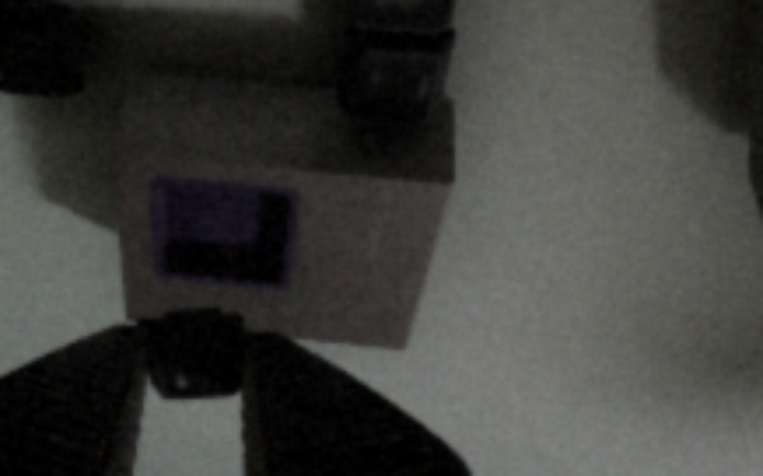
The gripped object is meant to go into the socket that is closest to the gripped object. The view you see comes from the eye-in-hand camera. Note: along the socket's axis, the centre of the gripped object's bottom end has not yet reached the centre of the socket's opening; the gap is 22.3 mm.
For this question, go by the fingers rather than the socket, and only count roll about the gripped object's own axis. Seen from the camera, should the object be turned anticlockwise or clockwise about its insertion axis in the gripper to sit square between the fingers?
Clockwise
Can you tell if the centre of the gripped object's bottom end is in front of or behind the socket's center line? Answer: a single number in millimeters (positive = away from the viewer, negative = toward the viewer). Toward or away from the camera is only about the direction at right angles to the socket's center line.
1
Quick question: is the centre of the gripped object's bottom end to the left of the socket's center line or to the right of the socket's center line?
Left
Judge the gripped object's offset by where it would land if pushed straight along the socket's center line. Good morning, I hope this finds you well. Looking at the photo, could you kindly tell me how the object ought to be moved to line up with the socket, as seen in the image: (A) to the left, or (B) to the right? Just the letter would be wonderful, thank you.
B
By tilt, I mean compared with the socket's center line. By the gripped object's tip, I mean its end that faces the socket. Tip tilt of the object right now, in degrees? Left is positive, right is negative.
+6°
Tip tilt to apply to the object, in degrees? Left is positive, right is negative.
-6°
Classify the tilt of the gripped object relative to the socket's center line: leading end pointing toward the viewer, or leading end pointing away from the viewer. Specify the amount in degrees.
5° away
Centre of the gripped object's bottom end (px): (196, 328)
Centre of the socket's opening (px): (222, 236)
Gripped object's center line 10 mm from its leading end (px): (194, 372)
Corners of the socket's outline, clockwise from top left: (158, 183), (290, 195), (281, 284), (162, 272)
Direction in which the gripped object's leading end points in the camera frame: [0.03, -0.77, 0.64]
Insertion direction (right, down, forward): [0.14, -0.80, 0.58]
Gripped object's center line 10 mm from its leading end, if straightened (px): (188, 374)
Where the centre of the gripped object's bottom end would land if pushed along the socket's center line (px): (212, 237)
